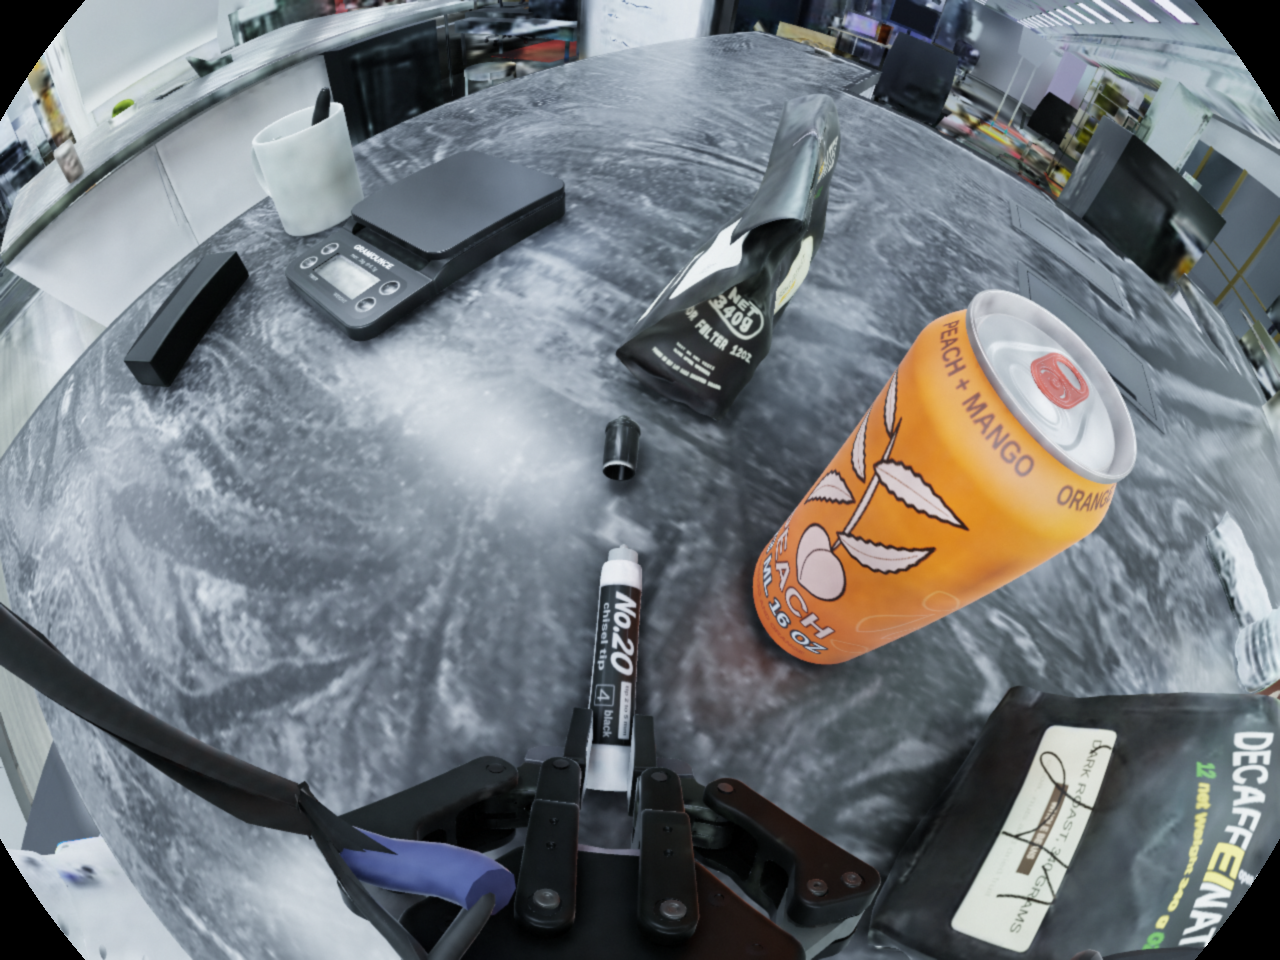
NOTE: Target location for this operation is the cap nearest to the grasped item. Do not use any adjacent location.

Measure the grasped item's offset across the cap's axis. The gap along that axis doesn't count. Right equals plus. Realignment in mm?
-5.3 mm

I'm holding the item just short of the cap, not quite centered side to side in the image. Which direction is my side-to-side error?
Rightward.

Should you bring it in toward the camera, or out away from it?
In toward the camera

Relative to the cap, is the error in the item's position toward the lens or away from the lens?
Away from the lens
